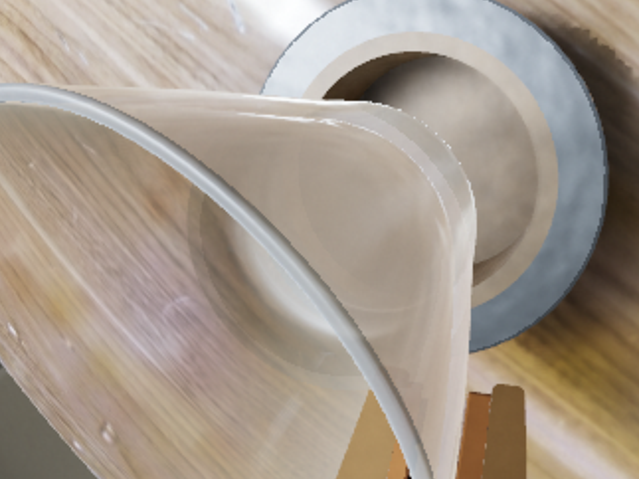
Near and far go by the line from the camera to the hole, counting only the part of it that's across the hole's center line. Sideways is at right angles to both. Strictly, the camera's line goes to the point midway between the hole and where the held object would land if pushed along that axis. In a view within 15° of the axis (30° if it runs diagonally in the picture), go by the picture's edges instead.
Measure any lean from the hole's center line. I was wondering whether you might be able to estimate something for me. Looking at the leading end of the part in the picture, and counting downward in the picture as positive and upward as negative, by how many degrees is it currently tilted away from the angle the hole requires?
-5.7°
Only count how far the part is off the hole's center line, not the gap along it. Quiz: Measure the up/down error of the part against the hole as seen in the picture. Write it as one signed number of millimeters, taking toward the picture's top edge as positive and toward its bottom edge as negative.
-2.5 mm
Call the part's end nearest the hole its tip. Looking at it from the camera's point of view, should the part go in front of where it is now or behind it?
front
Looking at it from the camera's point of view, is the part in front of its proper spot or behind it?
behind
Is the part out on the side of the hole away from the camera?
Yes
